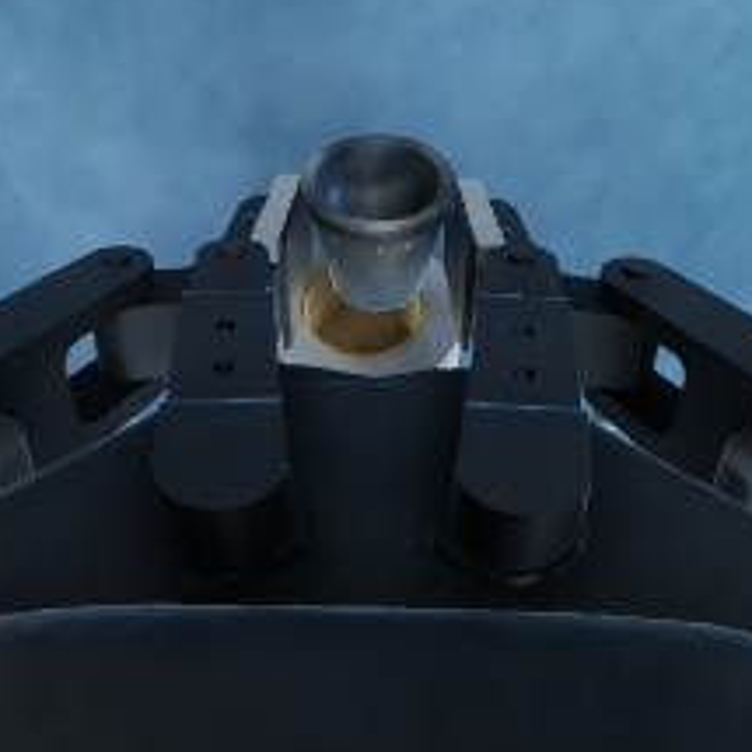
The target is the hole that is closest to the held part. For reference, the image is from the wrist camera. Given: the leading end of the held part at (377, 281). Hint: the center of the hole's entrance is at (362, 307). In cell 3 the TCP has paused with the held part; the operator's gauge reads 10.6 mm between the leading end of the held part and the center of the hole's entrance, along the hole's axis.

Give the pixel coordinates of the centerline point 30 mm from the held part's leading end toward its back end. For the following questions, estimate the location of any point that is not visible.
(379, 182)
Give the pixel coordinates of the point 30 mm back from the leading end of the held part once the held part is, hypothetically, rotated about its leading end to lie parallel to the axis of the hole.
(379, 188)
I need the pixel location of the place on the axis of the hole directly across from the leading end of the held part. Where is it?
(361, 280)
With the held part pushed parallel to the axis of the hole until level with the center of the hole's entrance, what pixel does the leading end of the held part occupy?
(377, 307)
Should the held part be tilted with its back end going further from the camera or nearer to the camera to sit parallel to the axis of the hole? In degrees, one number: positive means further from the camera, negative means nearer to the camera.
-4
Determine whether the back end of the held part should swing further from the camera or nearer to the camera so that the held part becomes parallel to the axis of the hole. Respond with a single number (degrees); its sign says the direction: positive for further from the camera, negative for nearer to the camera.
-4
